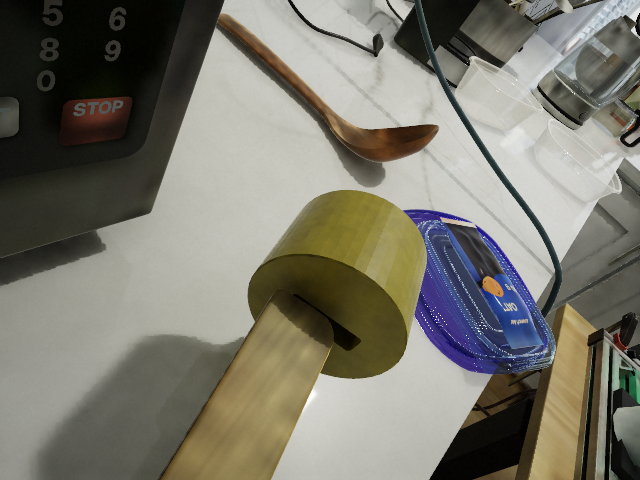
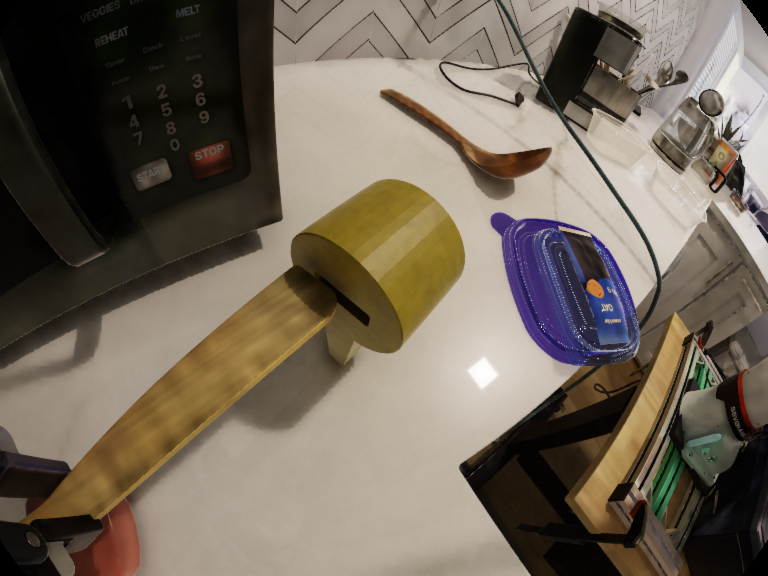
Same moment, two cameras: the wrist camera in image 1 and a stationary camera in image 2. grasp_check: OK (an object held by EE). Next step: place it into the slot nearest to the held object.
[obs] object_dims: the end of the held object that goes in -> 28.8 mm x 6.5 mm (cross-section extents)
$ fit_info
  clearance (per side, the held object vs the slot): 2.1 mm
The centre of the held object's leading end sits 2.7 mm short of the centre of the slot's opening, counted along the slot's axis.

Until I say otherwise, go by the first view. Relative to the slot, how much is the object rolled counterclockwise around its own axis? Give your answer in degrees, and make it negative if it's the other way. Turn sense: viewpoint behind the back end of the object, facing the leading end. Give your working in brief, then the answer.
Across its leading end, its midline runs from (287, 293) to (329, 325)
Matched to the slot, that would run from (287, 293) to (329, 324)
So it's rolled about 1° clockwise
So: -1

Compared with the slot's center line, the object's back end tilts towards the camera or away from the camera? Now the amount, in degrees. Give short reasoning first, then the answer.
If it were straight, the object would be seen about 50° from end-on
It's seen about 47° from end-on
Its back end leans 50 - 47 = 3° towards the camera, so its leading end points away from the camera
So: towards, 3°

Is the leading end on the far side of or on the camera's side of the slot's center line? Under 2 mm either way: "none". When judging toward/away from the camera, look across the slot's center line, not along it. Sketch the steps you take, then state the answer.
The first view: leading end at (308, 309), slot at (322, 323)
The second view: leading end at (322, 284), slot at (340, 298)
Let g be the gap along the axis, d the offset away from the first view's camera, and s the offset to the right in the first view
s ≈ -7.2 mm
In the first view it looks -2.4 mm out along the axis: 0.77 g + 0.63 d + 0.02 s = -2.4
In the second view it looks -9.7 mm across the axis (down is positive): 0.52 d + 0.85 s = -9.7
Solving: g = 2.7 mm, d = -6.9 mm
So: camera's side

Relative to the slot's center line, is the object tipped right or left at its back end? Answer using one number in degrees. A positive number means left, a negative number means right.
+1

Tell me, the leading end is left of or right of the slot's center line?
left

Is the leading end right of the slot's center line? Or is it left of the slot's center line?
left

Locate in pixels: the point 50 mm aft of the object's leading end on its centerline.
(245, 420)

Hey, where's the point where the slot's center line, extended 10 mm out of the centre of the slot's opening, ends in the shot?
(313, 341)

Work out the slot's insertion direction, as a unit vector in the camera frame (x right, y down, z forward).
[0.34, -0.56, 0.76]

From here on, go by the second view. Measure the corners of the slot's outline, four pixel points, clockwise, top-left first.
(314, 269), (370, 317), (367, 327), (314, 282)

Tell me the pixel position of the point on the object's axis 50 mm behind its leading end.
(230, 358)

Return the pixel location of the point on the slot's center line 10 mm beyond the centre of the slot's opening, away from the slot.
(324, 313)

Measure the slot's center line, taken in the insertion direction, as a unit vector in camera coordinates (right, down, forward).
[0.63, -0.61, 0.49]

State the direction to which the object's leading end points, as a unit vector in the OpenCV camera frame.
[0.64, -0.56, 0.52]

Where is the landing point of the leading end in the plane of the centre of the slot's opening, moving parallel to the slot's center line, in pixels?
(327, 280)

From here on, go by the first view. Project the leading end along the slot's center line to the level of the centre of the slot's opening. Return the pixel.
(311, 304)
